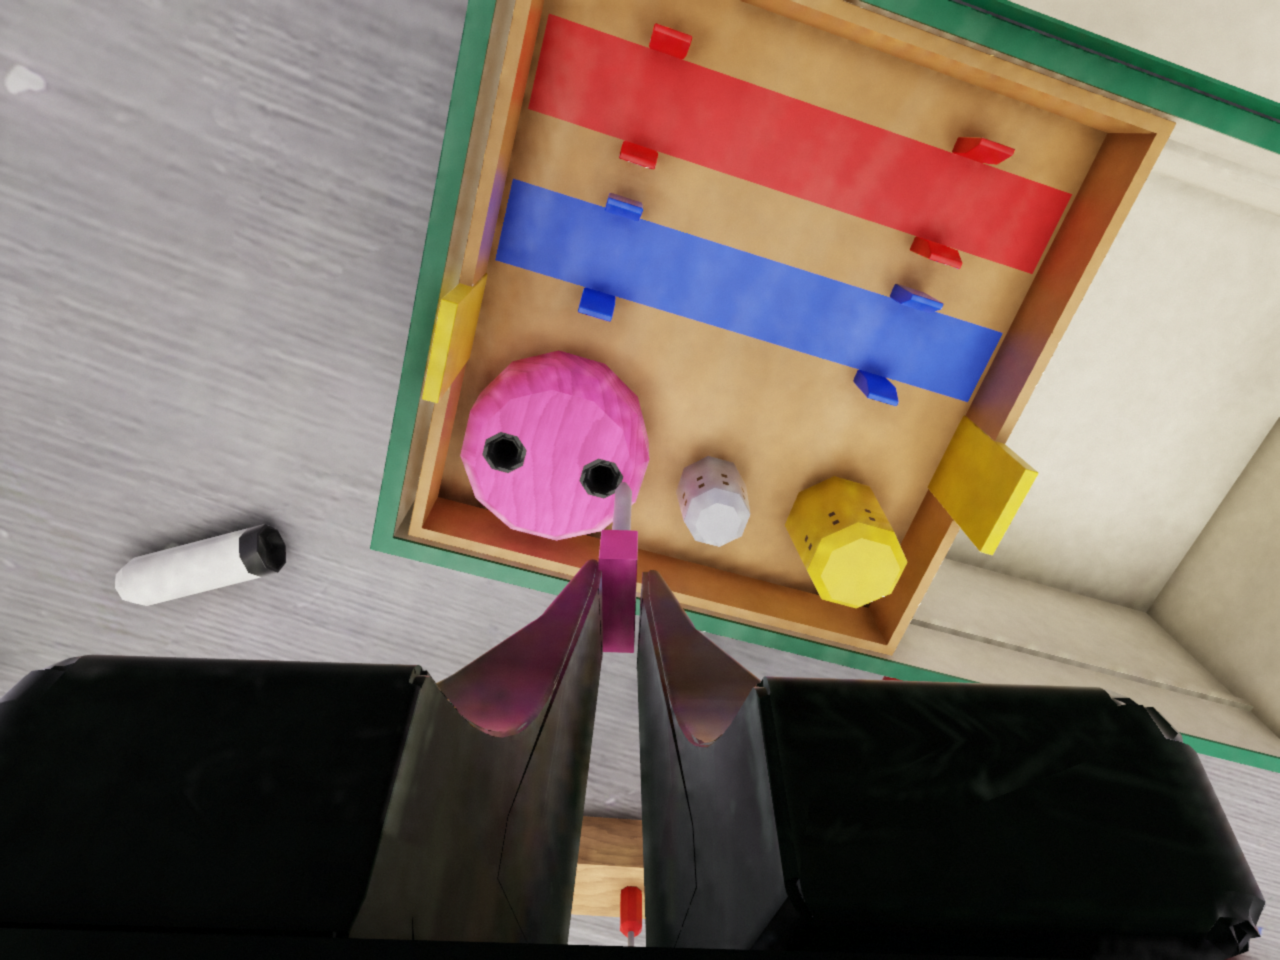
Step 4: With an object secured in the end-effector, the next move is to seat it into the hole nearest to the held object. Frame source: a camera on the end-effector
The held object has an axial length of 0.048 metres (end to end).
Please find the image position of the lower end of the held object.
(624, 484)

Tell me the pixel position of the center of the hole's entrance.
(601, 478)

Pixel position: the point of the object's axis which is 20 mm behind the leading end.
(621, 528)

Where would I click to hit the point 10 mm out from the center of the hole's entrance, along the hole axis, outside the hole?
(599, 496)

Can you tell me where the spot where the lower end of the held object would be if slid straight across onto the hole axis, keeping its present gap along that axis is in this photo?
(601, 482)

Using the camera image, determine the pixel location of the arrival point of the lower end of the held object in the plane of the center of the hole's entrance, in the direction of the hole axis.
(624, 481)

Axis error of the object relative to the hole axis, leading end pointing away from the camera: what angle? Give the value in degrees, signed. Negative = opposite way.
-4

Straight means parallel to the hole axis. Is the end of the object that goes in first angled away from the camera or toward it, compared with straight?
toward

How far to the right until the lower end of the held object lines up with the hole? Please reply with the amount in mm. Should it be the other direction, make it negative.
-5.5

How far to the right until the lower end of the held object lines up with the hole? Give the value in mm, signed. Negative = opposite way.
-5.5

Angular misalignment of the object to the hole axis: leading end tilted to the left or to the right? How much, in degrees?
1° right

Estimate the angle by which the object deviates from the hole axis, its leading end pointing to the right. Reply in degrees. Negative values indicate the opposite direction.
1
